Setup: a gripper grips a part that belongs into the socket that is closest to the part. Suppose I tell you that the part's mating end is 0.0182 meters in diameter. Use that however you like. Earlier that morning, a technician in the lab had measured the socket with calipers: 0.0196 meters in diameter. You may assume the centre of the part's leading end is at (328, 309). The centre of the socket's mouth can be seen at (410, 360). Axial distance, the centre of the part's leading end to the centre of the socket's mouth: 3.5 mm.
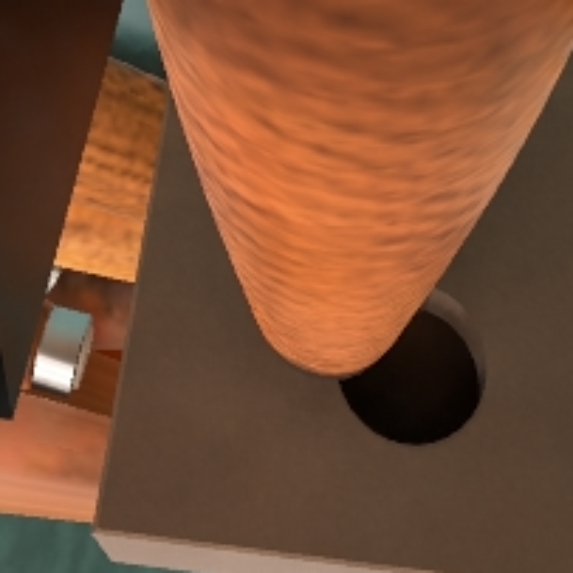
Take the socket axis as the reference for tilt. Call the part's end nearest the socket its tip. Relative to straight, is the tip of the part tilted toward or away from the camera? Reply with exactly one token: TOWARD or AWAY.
AWAY
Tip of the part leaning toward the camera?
No
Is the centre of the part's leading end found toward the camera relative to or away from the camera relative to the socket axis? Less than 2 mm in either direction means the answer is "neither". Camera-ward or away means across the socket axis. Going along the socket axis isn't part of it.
away
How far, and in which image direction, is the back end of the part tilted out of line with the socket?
1.5° to the right
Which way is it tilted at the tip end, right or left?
left
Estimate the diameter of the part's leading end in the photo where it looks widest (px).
141 px
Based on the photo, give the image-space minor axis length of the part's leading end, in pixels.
130 px
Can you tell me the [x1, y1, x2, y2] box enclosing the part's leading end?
[262, 240, 393, 381]
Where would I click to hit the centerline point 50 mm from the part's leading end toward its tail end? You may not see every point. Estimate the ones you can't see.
(339, 193)
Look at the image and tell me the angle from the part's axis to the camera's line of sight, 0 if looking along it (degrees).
12.3°
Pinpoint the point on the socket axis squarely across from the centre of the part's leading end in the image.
(412, 352)
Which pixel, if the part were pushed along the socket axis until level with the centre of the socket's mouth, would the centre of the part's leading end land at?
(327, 317)
